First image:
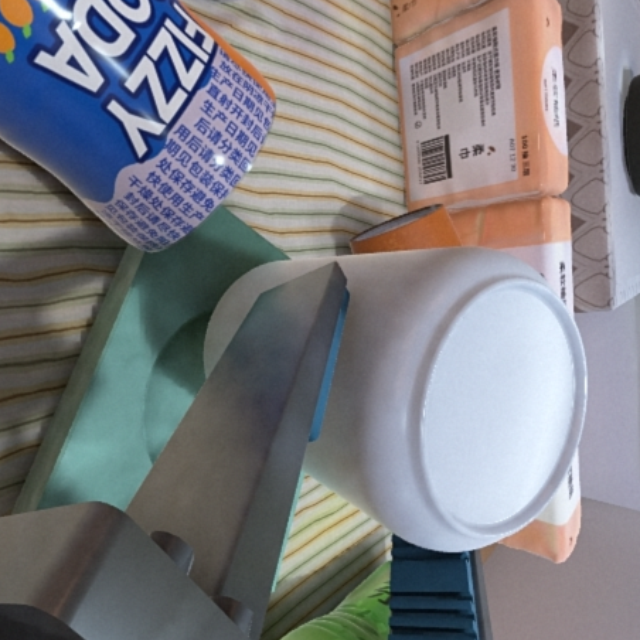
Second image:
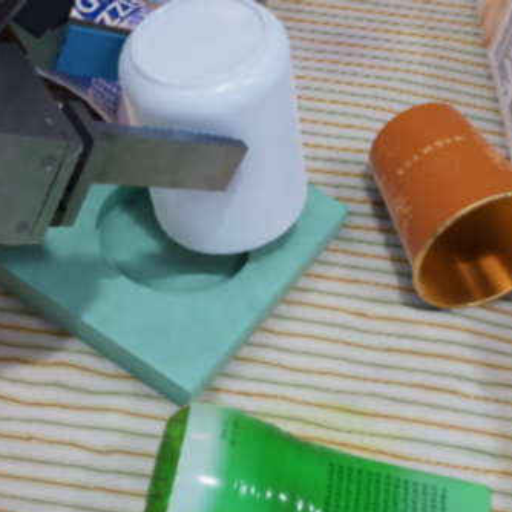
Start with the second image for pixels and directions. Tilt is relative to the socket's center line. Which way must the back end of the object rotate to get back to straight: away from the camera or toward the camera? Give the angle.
Away from the camera, 2.8°
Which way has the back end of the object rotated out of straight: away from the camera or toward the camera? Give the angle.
Toward the camera, 2.8°
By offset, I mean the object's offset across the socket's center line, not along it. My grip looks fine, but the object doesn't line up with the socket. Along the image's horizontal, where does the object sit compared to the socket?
To the right of it.
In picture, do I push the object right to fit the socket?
No
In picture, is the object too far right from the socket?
Yes
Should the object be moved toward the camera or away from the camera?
toward the camera
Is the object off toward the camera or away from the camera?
away from the camera
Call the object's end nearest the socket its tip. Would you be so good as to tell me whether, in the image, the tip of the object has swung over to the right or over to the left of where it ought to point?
It has swung 15.8° over to the right.
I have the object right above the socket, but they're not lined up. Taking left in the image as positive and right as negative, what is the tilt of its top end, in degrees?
15.8°
